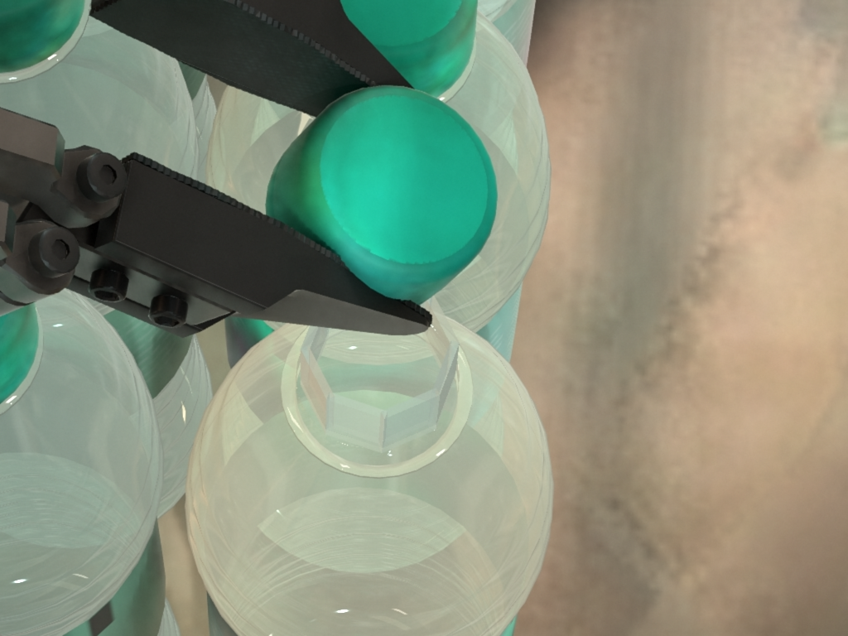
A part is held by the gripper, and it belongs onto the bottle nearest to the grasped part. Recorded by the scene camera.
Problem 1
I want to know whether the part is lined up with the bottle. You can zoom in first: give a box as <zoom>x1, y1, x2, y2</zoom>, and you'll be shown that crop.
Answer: <zoom>210, 50, 700, 540</zoom>
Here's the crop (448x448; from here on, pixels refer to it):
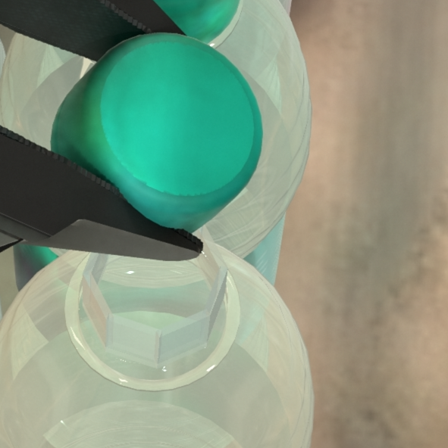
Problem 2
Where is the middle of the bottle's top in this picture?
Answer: (155, 270)
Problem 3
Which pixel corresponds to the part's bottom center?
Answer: (139, 155)
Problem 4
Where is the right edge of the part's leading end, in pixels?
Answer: (227, 171)
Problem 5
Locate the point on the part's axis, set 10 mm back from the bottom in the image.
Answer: (160, 134)
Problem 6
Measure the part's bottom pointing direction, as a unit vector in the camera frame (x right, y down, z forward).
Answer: [-0.36, 0.30, 0.89]
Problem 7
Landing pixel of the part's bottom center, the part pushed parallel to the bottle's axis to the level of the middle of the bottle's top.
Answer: (134, 251)
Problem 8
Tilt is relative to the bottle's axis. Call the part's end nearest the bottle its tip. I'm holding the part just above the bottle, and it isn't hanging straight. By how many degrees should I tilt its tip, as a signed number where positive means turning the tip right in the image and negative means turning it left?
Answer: 19°
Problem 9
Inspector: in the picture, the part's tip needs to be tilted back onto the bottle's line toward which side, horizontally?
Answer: Right
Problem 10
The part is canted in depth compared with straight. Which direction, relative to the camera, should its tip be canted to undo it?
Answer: Toward the camera
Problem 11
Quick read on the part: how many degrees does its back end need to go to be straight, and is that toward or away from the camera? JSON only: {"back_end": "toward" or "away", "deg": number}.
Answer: {"back_end": "away", "deg": 6}
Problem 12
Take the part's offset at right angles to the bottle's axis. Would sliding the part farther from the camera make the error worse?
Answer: Yes
